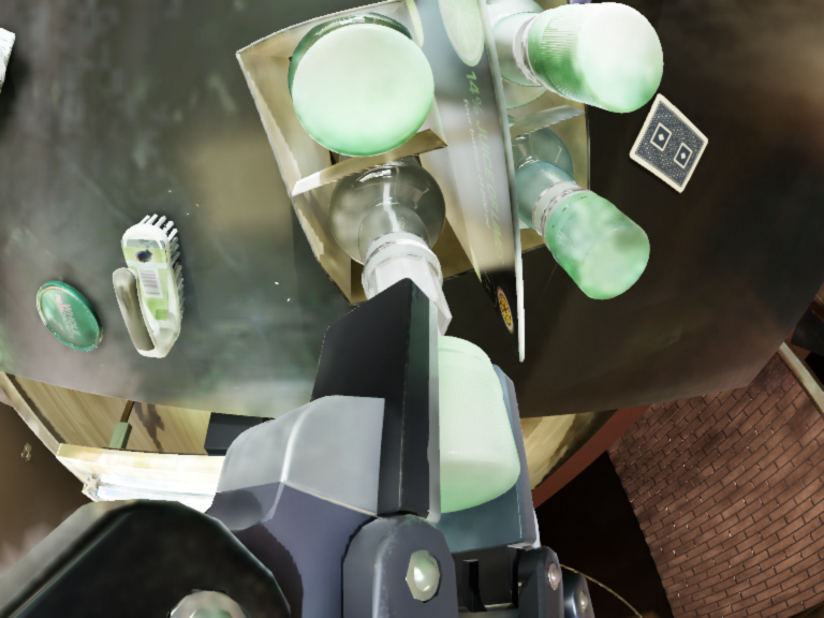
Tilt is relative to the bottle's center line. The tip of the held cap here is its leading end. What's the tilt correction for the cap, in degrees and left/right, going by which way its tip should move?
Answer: 5° left
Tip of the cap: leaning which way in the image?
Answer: Right
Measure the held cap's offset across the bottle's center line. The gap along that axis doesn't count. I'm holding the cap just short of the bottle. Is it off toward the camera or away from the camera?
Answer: It's off toward the camera.
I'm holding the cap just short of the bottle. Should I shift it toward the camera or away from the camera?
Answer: I should shift it away from the camera.
